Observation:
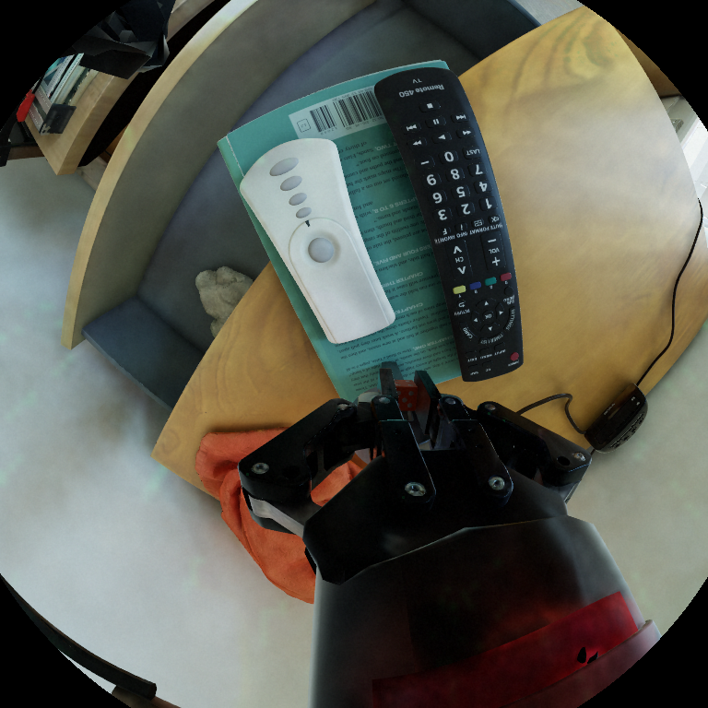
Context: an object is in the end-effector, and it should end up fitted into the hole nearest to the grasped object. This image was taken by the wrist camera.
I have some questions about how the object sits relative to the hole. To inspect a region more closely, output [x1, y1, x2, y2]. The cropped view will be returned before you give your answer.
[340, 370, 440, 470]
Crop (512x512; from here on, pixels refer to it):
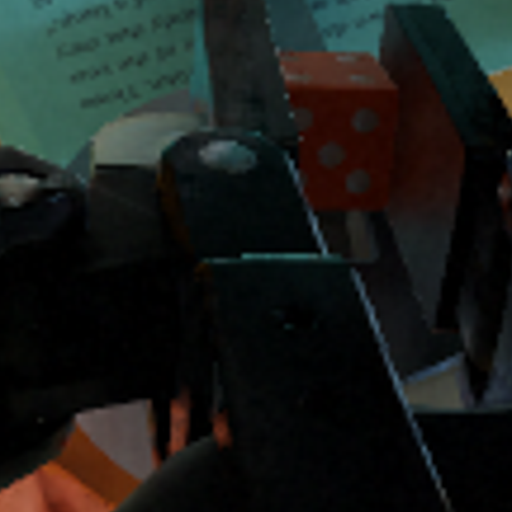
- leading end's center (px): (313, 187)
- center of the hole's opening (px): (293, 214)
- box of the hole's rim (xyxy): [220, 168, 371, 262]
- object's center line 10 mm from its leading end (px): (321, 107)
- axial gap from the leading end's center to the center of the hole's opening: 3 mm
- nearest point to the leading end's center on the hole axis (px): (295, 196)
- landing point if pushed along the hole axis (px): (311, 205)
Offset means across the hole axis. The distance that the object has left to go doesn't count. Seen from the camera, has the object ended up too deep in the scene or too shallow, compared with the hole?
Too deep
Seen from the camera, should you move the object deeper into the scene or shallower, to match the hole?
Shallower
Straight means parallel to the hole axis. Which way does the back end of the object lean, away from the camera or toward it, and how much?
Away from the camera, 18 degrees.
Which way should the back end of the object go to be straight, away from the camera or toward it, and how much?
Toward the camera, 18 degrees.
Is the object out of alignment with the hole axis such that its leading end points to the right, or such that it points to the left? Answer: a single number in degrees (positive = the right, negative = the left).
-2
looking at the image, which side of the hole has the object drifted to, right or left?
right
